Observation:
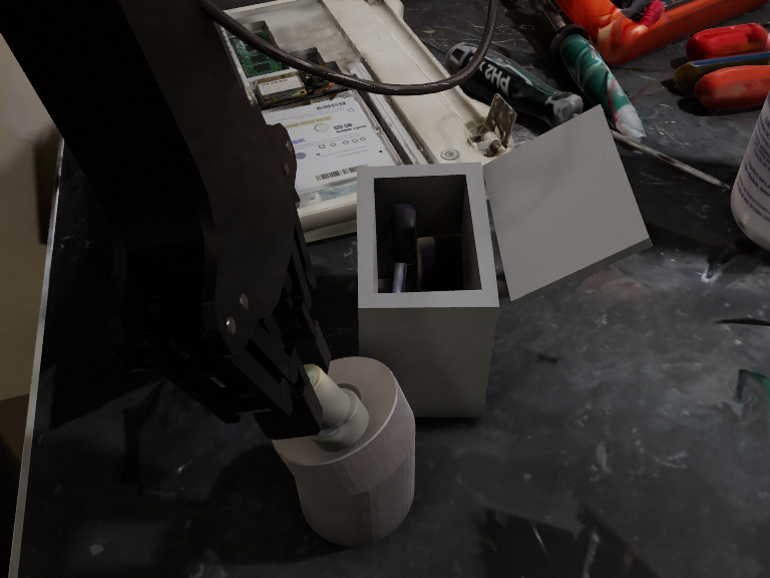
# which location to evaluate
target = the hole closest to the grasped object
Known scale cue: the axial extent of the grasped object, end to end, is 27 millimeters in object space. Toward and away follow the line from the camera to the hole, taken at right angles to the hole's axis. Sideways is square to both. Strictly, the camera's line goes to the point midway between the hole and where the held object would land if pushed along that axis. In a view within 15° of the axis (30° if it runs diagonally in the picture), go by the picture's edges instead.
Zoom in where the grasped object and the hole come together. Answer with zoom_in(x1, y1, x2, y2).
zoom_in(220, 320, 410, 510)
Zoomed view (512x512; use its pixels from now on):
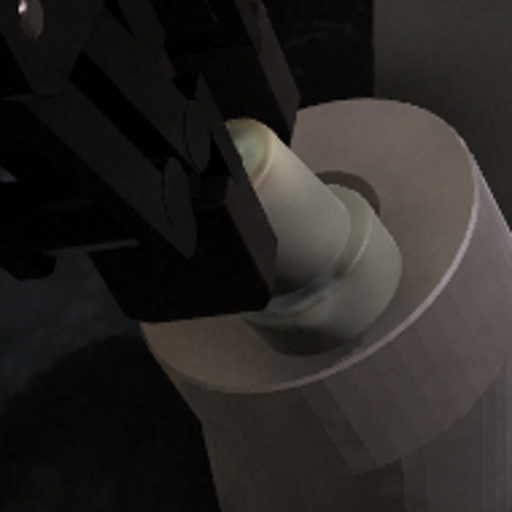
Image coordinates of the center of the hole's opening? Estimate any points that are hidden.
[302, 233]
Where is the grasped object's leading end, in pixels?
[328, 291]
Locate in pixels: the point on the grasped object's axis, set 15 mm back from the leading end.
[274, 213]
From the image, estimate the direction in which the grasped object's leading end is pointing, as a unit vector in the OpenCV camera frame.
[0.40, 0.73, 0.55]
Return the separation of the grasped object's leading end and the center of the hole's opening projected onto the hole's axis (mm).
3 mm
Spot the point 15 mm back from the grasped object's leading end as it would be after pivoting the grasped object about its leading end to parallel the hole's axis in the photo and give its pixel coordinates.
[280, 212]
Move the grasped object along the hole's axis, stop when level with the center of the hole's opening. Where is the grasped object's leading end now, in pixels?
[337, 306]
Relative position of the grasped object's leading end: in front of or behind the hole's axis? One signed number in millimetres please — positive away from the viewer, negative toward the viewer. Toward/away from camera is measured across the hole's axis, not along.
-15
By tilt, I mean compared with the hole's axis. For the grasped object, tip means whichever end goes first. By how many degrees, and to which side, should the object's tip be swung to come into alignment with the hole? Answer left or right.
3 degrees, left
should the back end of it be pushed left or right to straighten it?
right
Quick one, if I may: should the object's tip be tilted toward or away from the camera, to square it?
Away
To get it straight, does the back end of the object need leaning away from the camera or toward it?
Toward the camera
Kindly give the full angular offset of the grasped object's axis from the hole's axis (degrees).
4 degrees
